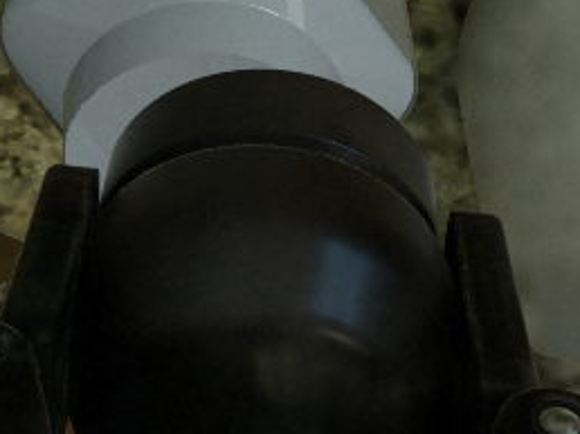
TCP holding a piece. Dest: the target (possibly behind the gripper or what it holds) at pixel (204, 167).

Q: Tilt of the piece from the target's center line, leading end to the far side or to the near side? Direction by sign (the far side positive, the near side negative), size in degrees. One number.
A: 0
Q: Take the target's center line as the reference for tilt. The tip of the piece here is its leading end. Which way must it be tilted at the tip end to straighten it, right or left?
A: left
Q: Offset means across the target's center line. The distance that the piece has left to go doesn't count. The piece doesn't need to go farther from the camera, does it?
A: No, it doesn't.
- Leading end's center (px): (268, 196)
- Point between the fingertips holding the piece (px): (267, 239)
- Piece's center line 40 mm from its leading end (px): (257, 430)
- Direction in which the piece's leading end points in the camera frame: [0.10, -0.53, 0.84]
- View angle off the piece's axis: 44°
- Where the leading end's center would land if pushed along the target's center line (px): (267, 174)
